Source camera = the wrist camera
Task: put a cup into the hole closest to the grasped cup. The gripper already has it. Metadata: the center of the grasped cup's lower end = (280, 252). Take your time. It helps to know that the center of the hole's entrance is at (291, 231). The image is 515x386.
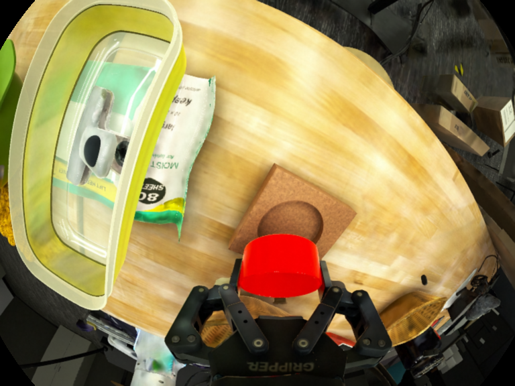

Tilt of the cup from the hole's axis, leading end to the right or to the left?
right

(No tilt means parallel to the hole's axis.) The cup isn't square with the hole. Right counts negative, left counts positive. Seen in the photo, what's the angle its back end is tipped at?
12.8°

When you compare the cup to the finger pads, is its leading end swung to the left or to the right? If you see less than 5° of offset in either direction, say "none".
none

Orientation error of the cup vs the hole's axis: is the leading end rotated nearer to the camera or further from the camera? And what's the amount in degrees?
nearer, 20.5°

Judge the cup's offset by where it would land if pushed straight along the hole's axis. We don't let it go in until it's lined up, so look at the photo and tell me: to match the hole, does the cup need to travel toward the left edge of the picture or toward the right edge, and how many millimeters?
Toward the right edge, 16.1 mm

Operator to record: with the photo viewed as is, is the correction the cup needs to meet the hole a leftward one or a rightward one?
Rightward

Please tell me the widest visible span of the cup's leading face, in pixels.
73 px

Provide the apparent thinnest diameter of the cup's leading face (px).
34 px

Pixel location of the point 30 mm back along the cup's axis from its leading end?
(280, 281)

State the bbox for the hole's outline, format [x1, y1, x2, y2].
[257, 200, 323, 257]

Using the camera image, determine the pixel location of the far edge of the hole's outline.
(297, 255)

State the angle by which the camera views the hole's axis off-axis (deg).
35.3°

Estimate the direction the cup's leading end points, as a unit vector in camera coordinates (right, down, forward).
[0.07, -0.71, 0.70]

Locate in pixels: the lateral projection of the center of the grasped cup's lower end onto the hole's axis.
(297, 248)

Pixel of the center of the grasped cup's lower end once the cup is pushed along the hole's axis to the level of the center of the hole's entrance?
(276, 235)

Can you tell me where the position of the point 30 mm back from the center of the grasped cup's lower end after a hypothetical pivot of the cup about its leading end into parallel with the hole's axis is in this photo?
(285, 274)
